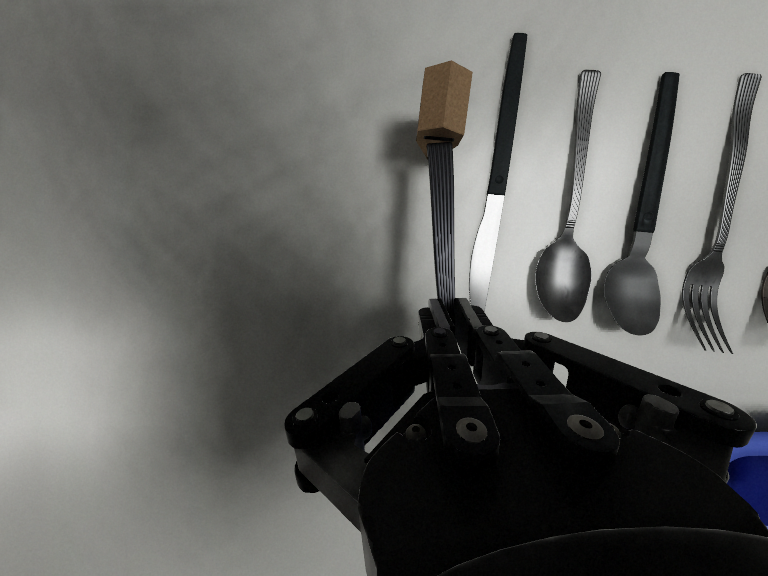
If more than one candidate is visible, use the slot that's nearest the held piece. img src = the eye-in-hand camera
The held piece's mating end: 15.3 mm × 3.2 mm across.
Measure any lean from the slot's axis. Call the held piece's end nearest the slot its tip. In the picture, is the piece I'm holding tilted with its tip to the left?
Yes
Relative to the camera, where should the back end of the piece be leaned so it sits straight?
Away from the camera
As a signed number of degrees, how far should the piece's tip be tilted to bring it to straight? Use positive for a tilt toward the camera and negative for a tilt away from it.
+9°
